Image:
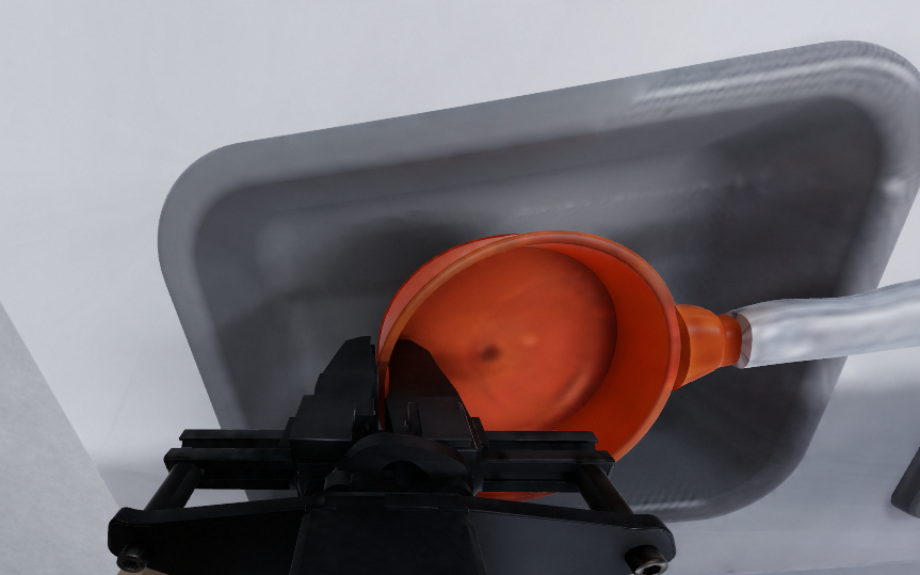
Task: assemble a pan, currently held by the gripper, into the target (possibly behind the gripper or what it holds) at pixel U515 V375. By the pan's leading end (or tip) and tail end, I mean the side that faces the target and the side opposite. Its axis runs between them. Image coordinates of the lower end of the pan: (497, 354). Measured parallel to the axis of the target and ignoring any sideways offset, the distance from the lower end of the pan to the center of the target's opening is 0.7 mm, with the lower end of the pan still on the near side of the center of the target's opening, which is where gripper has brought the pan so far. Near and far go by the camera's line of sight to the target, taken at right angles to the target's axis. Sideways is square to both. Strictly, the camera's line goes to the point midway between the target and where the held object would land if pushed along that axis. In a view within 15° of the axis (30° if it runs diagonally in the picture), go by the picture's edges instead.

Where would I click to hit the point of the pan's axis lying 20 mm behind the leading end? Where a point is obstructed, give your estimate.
(516, 382)
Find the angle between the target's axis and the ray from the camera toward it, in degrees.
35
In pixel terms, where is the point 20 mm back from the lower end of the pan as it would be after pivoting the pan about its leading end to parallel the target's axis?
(516, 382)
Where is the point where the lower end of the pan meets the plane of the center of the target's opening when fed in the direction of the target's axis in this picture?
(496, 354)
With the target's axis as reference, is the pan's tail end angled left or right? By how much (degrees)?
0 degrees
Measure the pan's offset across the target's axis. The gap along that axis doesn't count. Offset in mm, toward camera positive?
12 mm
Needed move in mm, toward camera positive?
-12 mm
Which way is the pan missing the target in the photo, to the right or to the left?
It's missing it to the left.
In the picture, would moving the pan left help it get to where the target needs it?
No
